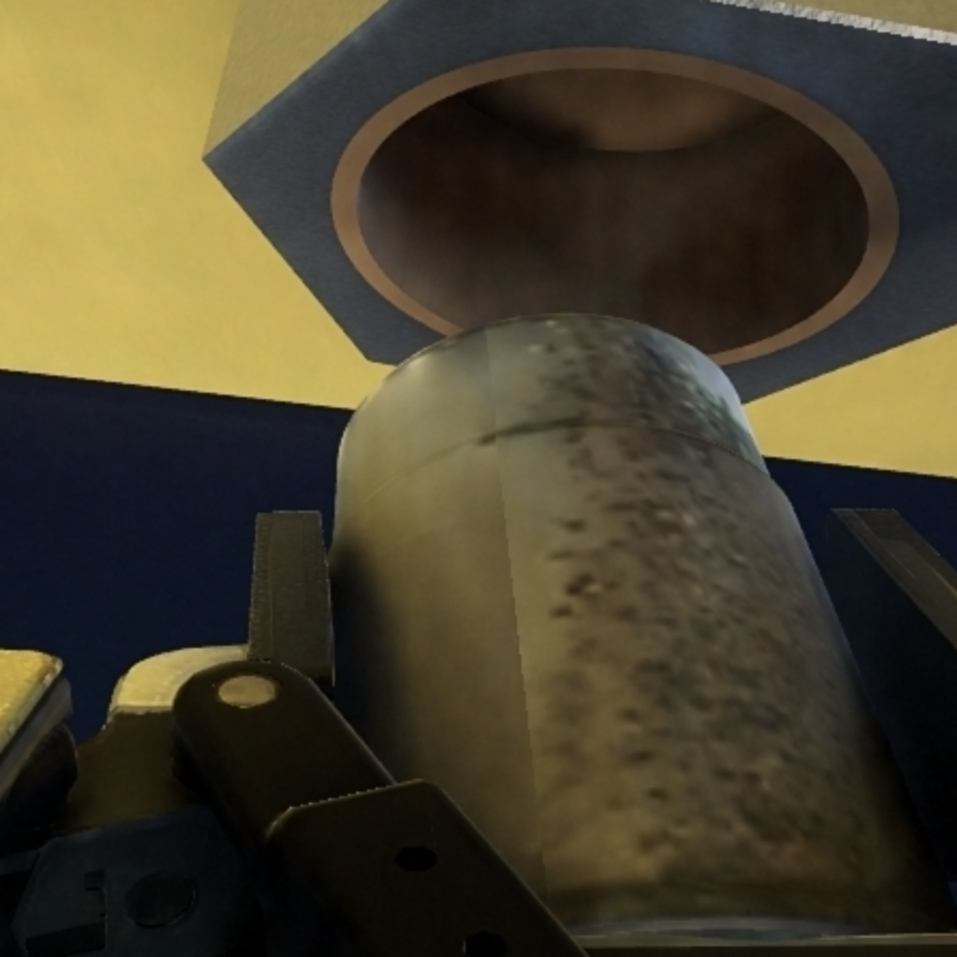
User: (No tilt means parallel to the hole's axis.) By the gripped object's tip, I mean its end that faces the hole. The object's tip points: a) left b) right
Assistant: a
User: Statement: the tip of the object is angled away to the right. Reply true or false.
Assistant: false
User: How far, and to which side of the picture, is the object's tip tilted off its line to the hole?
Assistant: 12° to the left
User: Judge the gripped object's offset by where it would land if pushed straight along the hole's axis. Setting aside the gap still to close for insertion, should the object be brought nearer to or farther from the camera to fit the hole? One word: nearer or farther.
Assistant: nearer
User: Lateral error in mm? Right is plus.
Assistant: -5.2 mm
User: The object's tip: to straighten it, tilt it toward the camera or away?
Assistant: Toward, by 12°.
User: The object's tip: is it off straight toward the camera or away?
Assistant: Away, by 12°.
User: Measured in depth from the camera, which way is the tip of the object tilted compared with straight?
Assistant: Away from the camera
